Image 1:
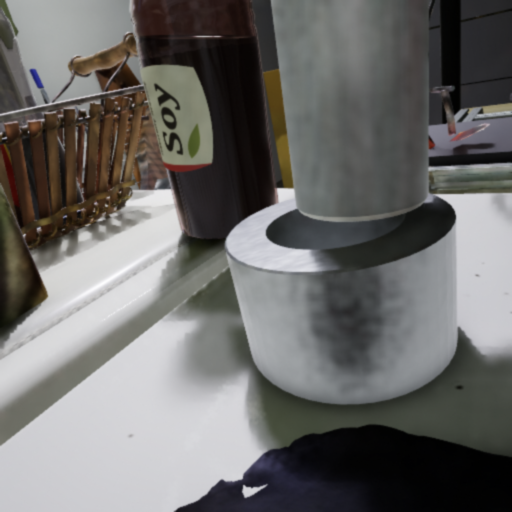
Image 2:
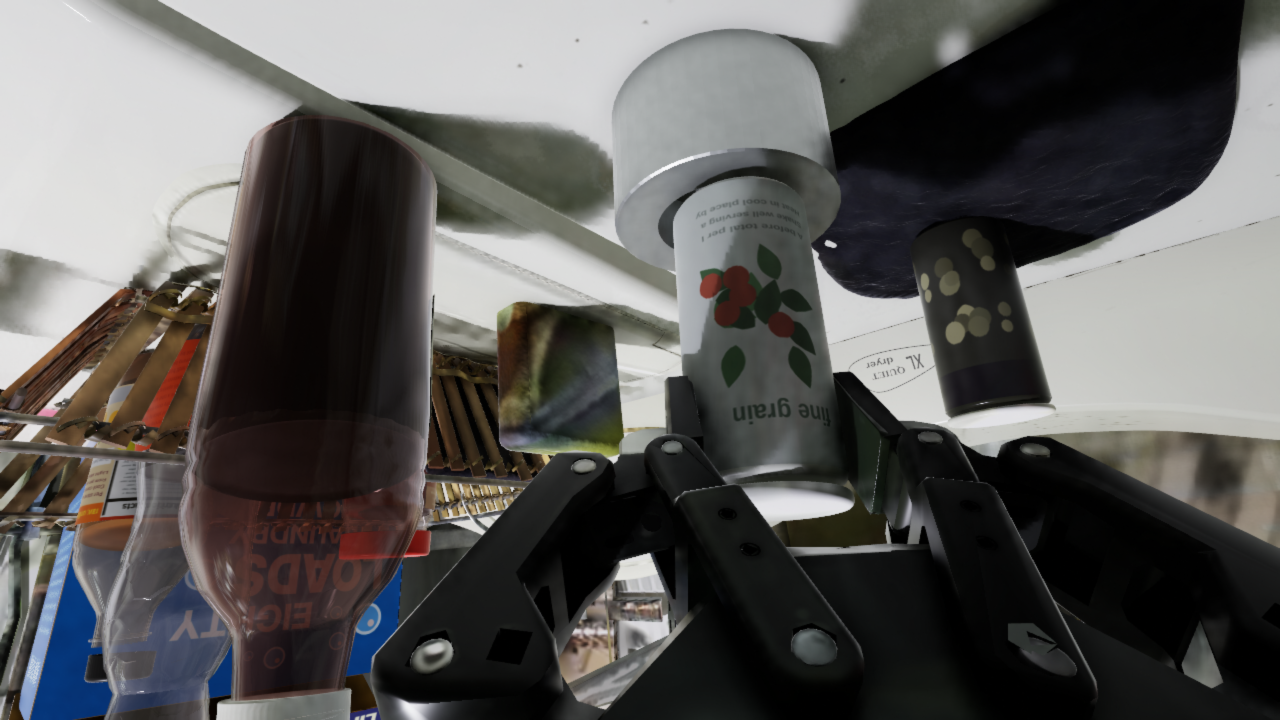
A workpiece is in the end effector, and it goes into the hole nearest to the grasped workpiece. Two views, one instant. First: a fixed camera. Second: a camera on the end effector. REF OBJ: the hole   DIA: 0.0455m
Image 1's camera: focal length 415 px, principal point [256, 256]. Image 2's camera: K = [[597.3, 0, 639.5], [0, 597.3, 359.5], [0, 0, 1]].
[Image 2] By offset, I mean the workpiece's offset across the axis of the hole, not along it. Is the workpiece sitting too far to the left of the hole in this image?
No

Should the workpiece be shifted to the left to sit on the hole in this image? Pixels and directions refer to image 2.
Yes

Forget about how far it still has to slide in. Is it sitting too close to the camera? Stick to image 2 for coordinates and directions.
Yes

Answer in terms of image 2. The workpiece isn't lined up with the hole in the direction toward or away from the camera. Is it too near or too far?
Too near

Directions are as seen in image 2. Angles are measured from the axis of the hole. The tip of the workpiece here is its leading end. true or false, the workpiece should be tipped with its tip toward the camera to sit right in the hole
true

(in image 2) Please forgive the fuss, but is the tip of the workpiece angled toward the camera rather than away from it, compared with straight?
No

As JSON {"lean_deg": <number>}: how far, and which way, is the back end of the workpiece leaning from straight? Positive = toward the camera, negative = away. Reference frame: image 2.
{"lean_deg": 3.1}
